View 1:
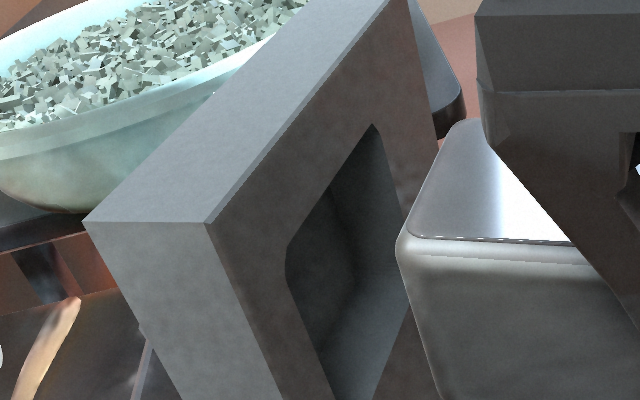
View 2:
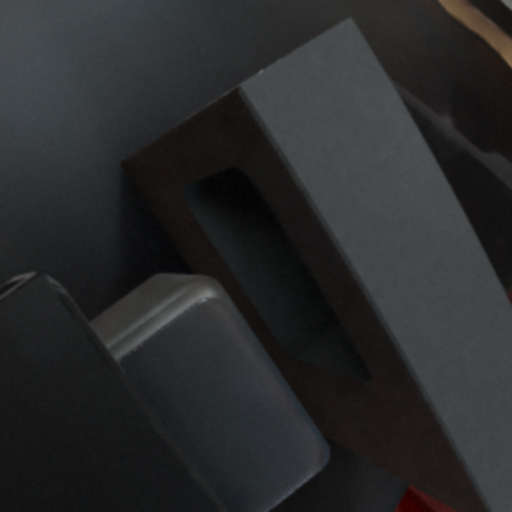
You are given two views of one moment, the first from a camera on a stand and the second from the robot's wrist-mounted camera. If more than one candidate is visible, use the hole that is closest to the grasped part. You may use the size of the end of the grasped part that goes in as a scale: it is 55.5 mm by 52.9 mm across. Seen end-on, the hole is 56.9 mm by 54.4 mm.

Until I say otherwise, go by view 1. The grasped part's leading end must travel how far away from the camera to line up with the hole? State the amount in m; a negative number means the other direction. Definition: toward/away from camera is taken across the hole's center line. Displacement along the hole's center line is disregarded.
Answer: -0.0155
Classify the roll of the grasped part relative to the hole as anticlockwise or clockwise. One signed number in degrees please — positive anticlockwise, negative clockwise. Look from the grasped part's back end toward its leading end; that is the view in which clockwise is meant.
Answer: 1
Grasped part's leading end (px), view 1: (442, 256)
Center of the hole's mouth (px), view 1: (364, 271)
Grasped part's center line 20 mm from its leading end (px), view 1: (527, 258)
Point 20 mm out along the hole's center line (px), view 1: (448, 275)
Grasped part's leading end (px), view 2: (245, 356)
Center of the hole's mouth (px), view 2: (268, 277)
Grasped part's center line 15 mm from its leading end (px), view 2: (197, 393)
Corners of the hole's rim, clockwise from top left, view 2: (174, 185), (242, 164), (384, 392), (285, 354)
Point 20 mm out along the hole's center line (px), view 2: (201, 328)
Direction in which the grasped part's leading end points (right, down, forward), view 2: [0.78, -0.59, 0.21]
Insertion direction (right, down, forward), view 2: [0.79, -0.59, 0.20]
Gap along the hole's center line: 0.0139 m
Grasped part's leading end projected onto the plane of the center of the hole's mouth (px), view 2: (288, 322)
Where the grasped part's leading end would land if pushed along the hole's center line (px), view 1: (389, 255)
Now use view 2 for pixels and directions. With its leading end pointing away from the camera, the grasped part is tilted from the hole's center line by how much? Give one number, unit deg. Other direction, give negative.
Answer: 0
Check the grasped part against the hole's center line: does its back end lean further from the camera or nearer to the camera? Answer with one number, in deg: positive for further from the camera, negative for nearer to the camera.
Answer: 0
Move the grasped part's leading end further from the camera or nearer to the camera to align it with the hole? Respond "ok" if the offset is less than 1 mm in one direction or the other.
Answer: Nearer
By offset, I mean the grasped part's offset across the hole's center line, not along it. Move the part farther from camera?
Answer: No
